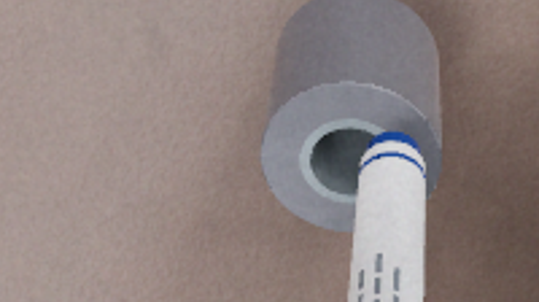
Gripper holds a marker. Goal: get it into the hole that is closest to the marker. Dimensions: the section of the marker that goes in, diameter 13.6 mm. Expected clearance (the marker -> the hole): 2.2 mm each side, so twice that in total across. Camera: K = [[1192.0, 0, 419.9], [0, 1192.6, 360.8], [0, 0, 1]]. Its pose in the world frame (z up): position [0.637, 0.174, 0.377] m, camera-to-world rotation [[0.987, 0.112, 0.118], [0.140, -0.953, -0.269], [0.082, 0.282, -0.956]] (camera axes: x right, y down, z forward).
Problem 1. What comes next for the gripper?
Tilt the marker's back end 3 deg toward the camera, pivoting on its leading end. Move the marker 9.0 mm left and 10.9 mm away from the camera. Then slide it straight in.

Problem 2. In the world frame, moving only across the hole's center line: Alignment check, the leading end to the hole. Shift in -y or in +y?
-y

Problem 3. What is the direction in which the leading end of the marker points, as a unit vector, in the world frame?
[0.01, 0.53, -0.85]

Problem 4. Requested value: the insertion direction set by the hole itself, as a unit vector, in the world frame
[0.00, 0.48, -0.88]

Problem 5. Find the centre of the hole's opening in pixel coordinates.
(351, 162)

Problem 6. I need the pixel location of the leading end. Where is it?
(393, 152)

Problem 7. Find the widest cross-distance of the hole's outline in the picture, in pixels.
82 px

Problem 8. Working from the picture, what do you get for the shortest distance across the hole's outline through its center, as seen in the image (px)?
67 px

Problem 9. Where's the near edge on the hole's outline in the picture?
(352, 127)

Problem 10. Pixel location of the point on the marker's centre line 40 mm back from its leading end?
(386, 287)

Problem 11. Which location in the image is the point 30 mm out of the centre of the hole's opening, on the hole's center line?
(345, 249)

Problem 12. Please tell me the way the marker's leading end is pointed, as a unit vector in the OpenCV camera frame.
[0.02, -0.74, 0.67]

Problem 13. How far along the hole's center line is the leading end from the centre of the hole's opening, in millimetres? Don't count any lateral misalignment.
10.8 mm

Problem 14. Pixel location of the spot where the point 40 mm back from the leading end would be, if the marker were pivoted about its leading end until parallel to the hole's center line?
(390, 278)

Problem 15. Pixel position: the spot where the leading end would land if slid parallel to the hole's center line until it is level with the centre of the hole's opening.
(393, 122)

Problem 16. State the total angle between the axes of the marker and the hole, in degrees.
3 deg
